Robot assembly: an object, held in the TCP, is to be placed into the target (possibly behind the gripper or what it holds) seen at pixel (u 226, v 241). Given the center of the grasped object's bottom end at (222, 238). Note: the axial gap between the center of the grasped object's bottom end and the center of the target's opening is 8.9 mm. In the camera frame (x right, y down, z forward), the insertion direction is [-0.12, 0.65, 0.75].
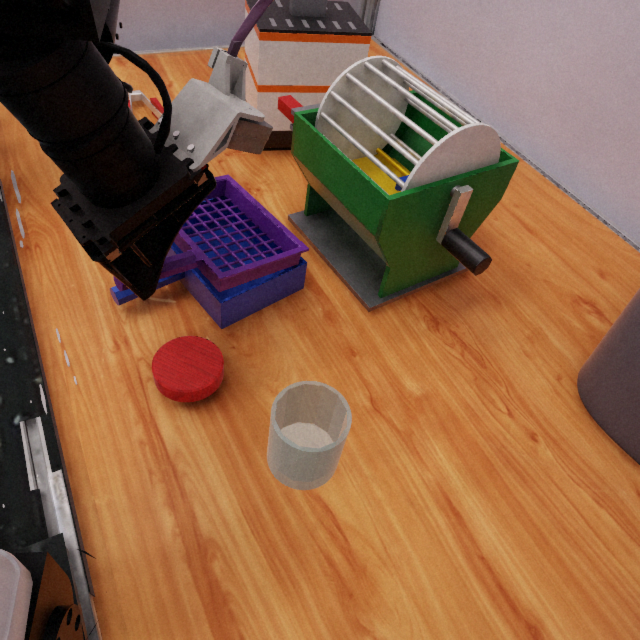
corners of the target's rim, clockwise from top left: (149, 220), (229, 192), (304, 261), (221, 300)
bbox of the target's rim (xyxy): [149, 192, 304, 300]
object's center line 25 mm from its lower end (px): (225, 217)
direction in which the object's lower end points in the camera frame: [-0.24, 0.69, 0.68]
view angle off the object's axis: 53 deg
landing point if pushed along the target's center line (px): (222, 244)
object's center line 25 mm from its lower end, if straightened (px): (222, 218)
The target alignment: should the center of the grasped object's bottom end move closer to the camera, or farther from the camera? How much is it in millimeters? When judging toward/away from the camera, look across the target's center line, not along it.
farther, 5.6 mm
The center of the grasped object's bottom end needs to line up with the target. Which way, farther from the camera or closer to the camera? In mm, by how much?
farther, 5.6 mm
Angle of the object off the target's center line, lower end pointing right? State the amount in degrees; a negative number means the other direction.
-7
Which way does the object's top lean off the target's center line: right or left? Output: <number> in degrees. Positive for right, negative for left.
7
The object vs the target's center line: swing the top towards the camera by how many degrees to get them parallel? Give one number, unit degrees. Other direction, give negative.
3
